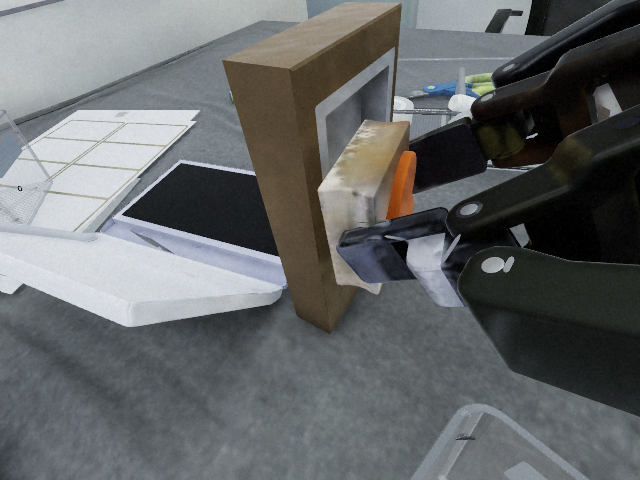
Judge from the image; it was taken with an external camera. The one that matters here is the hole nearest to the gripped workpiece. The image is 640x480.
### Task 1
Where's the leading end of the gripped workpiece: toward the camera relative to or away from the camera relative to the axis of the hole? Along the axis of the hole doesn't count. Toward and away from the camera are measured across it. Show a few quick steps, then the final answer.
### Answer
Leading end at (349, 203), hole at (360, 150)
Gap along the axis ≈ 8.4 mm
Pushed straight in, it lands at (332, 198)
Its miss has a component of 13.6 px toward the camera
Scale that way ≈ 0.95 px/mm
Offset = 13.6 / 0.95 = 14.3 mm
Final answer: toward

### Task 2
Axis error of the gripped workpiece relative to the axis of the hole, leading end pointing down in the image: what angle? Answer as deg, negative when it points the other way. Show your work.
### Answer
Leading end at (349, 203)
20 mm back along its center line: (398, 210)
If it were straight, that would be at (395, 218)
The difference has a component of 8.2 px up in the image
At about 2.6 px/mm, that's 8.2 / 2.6 = 3.2 mm
Its back end leans asin(3.2 / 20) = 9° that way, so its leading end points down in the image
Final answer: 9

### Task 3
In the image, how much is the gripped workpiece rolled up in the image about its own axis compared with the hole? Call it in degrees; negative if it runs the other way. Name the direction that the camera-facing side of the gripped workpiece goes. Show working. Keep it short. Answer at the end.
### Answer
Across its leading end, its midline runs from (343, 149) to (354, 245)
Matched to the hole, that would run from (343, 149) to (354, 245)
So it's rolled about 0°
Final answer: 0

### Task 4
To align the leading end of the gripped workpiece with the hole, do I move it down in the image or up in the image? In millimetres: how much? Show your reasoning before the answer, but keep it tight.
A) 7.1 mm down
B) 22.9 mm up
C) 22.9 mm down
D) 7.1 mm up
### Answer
Leading end at (349, 203), hole at (360, 150)
Gap along the axis ≈ 8.4 mm
Pushed straight in, it lands at (332, 198)
Its miss has a component of 53.7 px down in the image
Scale that way ≈ 2.34 px/mm
Offset = 53.7 / 2.34 = 22.9 mm
Final answer: B

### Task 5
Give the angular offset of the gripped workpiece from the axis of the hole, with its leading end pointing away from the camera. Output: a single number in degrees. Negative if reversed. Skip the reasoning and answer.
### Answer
-4

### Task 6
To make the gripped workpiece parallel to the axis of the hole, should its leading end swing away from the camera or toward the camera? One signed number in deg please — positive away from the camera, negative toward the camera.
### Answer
4
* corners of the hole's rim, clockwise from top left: (325, 116), (389, 64), (382, 170), (334, 229)
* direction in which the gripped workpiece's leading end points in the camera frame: [-0.90, -0.18, 0.39]
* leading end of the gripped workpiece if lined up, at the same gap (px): (377, 154)
